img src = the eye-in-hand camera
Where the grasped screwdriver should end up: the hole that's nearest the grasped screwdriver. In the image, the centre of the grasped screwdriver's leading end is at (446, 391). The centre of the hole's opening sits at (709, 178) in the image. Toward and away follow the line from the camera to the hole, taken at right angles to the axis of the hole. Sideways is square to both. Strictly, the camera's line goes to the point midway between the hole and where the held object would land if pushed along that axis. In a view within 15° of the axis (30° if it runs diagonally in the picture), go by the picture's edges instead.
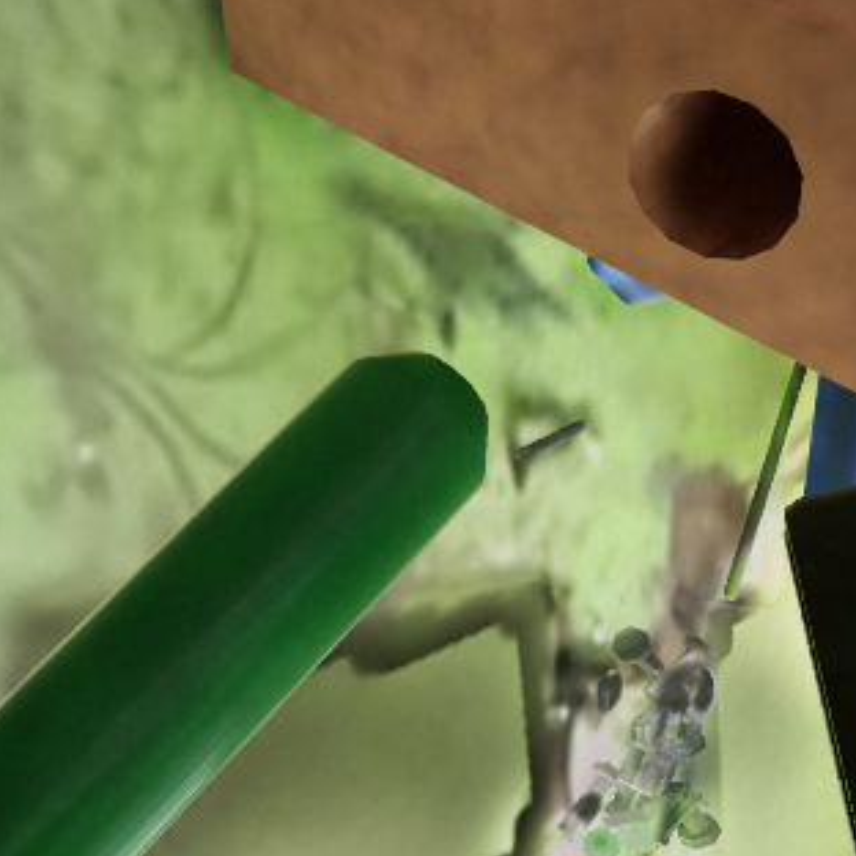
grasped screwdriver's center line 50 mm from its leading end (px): (46, 793)
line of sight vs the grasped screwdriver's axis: 64°
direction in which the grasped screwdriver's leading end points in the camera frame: [0.70, -0.66, 0.28]
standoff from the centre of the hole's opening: 34 mm
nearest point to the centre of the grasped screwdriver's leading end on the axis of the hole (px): (491, 368)
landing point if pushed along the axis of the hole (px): (653, 212)
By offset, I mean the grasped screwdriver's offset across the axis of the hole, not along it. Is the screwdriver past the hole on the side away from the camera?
Yes
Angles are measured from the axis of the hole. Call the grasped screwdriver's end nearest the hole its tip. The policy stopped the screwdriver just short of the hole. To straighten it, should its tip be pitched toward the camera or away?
Its tip should be pitched away from the camera.
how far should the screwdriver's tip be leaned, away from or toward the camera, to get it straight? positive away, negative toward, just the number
+5°
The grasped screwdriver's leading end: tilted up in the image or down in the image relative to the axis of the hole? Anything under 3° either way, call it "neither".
up
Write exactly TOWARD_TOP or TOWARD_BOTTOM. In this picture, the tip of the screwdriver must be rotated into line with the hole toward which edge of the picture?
TOWARD_BOTTOM
